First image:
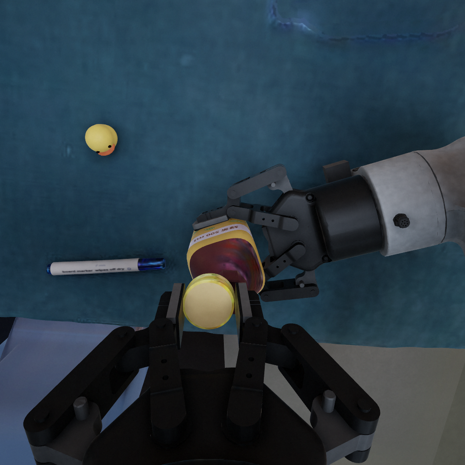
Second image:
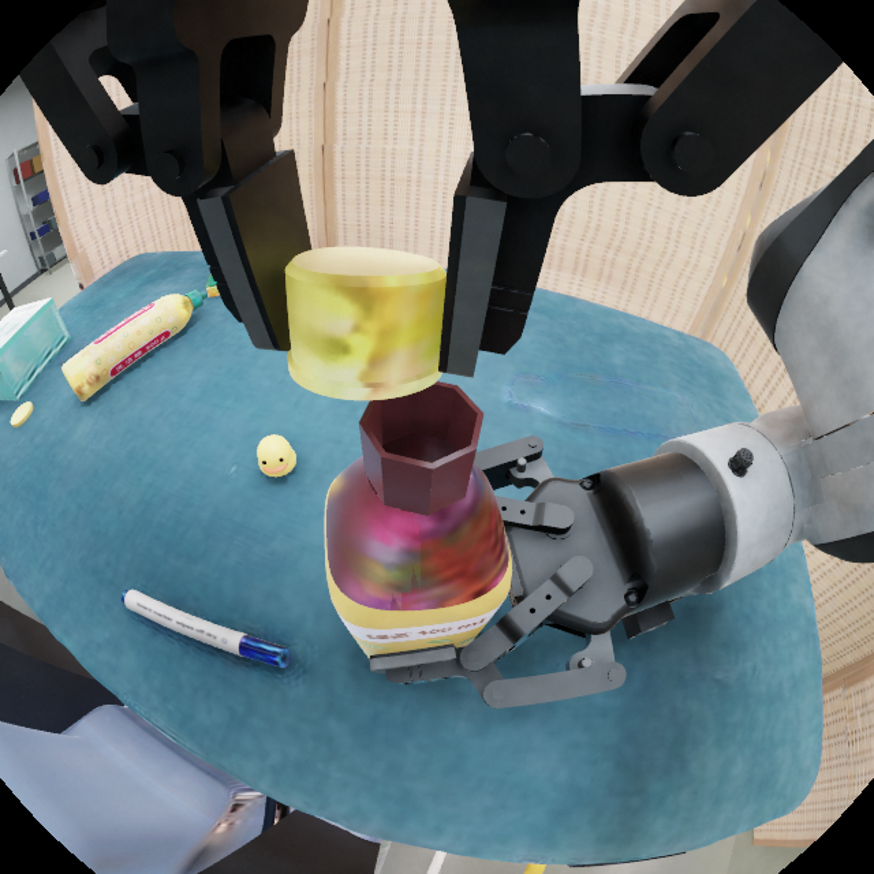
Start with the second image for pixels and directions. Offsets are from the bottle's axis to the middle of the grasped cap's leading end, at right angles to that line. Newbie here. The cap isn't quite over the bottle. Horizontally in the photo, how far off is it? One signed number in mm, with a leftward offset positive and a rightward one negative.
+12.3 mm

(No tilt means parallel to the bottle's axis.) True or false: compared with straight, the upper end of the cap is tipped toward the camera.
False

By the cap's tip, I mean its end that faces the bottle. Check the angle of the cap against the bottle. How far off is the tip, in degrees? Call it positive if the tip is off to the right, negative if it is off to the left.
-3°

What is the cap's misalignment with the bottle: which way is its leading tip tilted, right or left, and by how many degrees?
Left, 3 degrees

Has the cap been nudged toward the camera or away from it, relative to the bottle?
Away from it

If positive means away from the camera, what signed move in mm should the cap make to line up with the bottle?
-7.6 mm
